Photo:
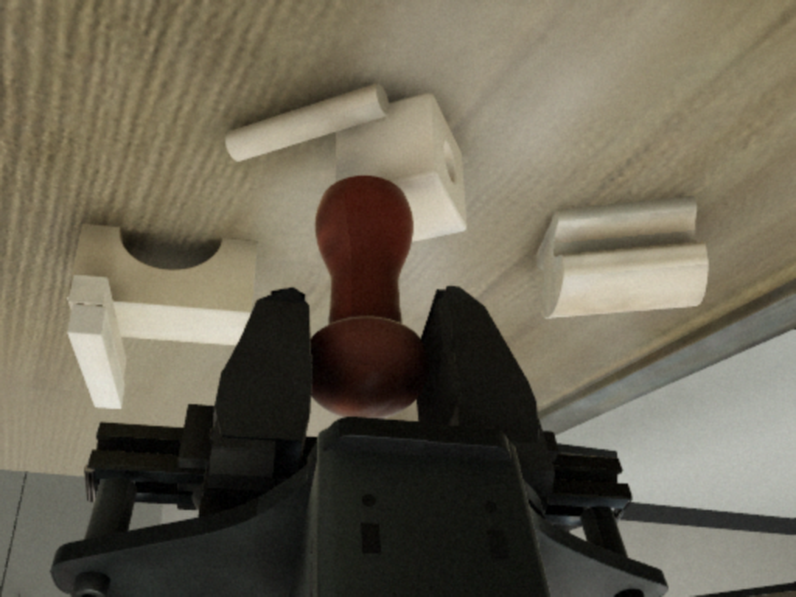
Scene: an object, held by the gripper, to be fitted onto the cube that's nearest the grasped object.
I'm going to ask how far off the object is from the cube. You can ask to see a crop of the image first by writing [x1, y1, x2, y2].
[170, 30, 640, 500]
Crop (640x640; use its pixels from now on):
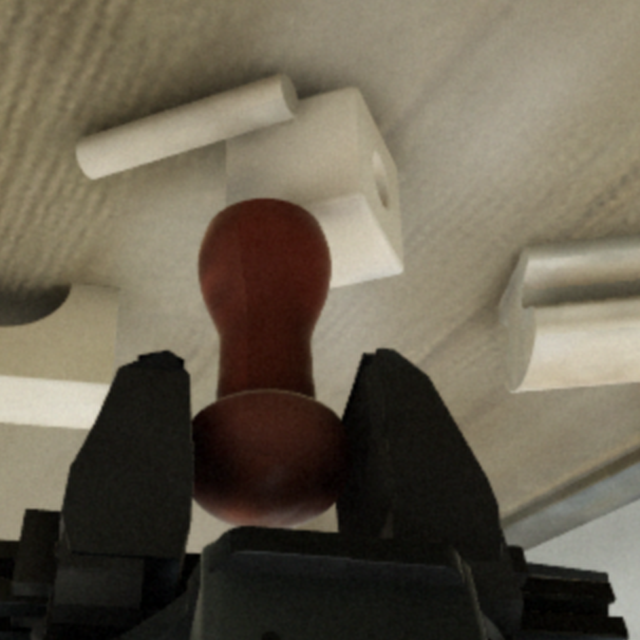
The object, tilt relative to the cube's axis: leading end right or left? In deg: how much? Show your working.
Leading end at (264, 238)
50 mm back along its center line: (266, 472)
If it were straight, that would be at (262, 490)
The difference has a component of 5.3 px right
At about 6.15 px/mm, that's 5.3 / 6.15 = 0.9 mm
Its tail end leans asin(0.9 / 50) = 1° that way, so its leading end points left
So: 1° left
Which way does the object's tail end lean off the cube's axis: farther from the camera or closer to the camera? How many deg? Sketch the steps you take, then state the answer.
Leading end at (264, 238)
50 mm back along its center line: (266, 472)
If it were straight, that would be at (262, 490)
The difference has a component of 15.3 px closer to the camera
At about 2.19 px/mm, that's 15.3 / 2.19 = 7.0 mm
Its tail end leans asin(7.0 / 50) = 8° that way, so its leading end points farther from the camera
So: 8° closer
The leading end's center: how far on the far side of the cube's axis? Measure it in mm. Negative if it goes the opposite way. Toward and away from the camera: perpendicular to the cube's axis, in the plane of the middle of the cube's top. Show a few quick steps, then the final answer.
Leading end at (264, 238), cube at (317, 254)
Gap along the axis ≈ 6.6 mm
Pushed straight on, it lands at (264, 209)
Its miss has a component of 44.6 px closer to the camera
Scale that way ≈ 2.89 px/mm
Offset = 44.6 / 2.89 = 15.4 mm
So: -15.4
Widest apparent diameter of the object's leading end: 122 px
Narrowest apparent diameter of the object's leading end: 82 px
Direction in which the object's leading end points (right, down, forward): [-0.03, -0.82, 0.58]
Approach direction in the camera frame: [-0.01, -0.89, 0.46]
